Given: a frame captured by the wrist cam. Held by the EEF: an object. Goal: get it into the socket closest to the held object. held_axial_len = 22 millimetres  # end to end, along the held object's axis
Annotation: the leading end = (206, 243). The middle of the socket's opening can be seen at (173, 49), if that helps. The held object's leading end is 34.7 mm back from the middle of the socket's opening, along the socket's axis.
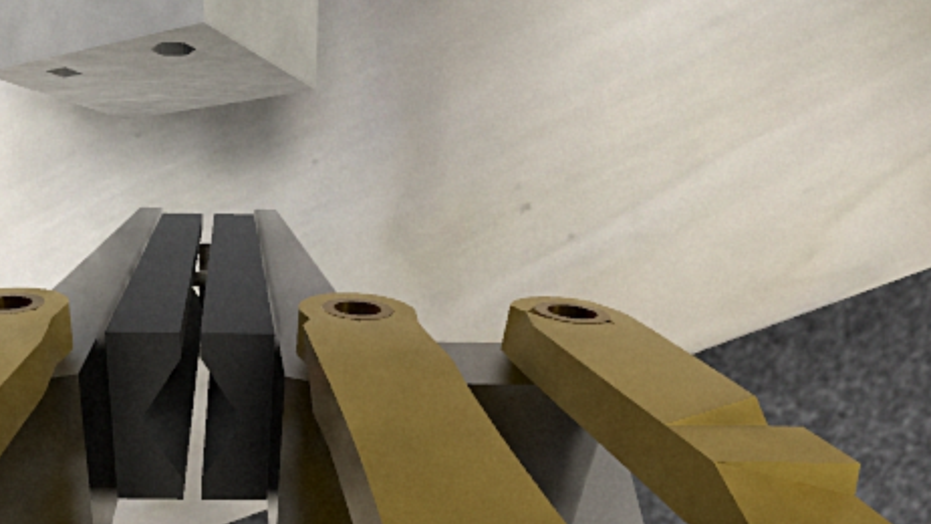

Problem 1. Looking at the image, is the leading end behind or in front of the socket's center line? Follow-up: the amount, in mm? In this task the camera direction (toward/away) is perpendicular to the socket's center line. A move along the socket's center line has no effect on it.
In front, 2.2 mm
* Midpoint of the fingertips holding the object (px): (208, 269)
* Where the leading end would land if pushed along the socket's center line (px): (202, 45)
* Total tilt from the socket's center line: 2°
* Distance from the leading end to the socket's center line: 5.8 mm
